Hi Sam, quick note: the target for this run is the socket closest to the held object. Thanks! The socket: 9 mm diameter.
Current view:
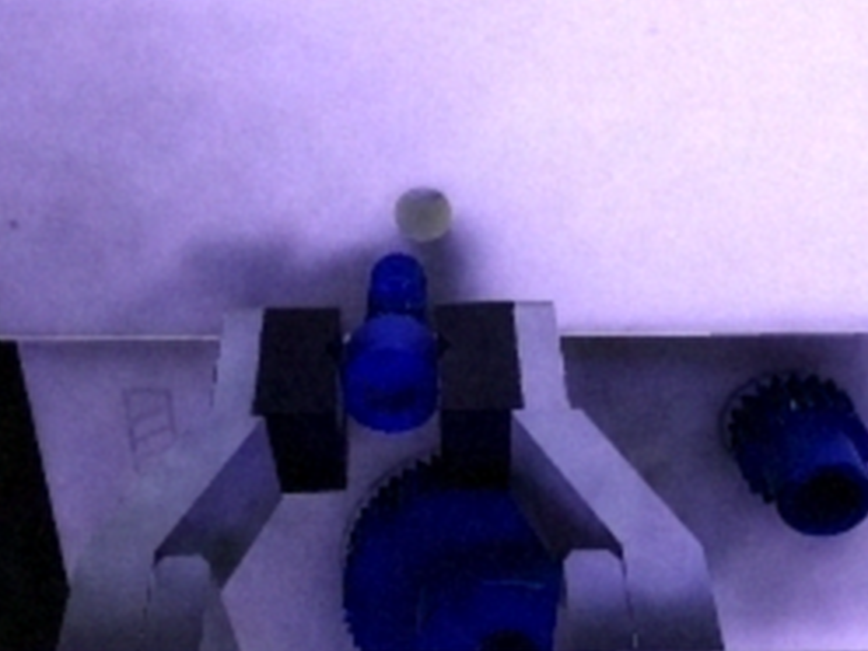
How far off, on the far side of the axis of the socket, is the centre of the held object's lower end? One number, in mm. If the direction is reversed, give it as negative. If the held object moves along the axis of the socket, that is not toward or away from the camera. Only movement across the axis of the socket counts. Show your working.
Leading end at [398, 277], socket at [423, 214]
Gap along the axis ≈ 11.5 mm
Pushed straight in, it lands at [402, 241]
Its miss has a component of 29.0 px farther from the camera
Scale that way ≈ 5.67 px/mm
Offset = 29.0 / 5.67 = 5.1 mm
Answer: 5.1

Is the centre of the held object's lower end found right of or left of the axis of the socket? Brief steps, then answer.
Leading end at [398, 277], socket at [423, 214]
Gap along the axis ≈ 11.5 mm
Pushed straight in, it lands at [402, 241]
Its miss has a component of 18.6 px left
Scale that way ≈ 6.36 px/mm
Offset = 18.6 / 6.36 = 2.9 mm
Answer: left

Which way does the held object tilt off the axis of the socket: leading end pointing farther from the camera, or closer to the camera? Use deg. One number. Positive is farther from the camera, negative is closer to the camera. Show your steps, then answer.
Leading end at [398, 277]
20 mm back along its center line: [394, 352]
If it were straight, that would be at [390, 353]
The difference has a component of 0.7 px closer to the camera
At about 6.44 px/mm, that's 0.7 / 6.44 = 0.1 mm
Its back end leans asin(0.1 / 20) = 0° that way
Answer: 0

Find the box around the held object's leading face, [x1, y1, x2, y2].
[370, 253, 426, 301]

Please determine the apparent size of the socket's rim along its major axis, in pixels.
57

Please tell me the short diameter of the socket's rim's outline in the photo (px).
51

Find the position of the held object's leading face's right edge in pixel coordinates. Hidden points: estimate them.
[426, 279]

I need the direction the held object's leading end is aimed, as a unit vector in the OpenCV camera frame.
[0.05, -0.39, 0.92]
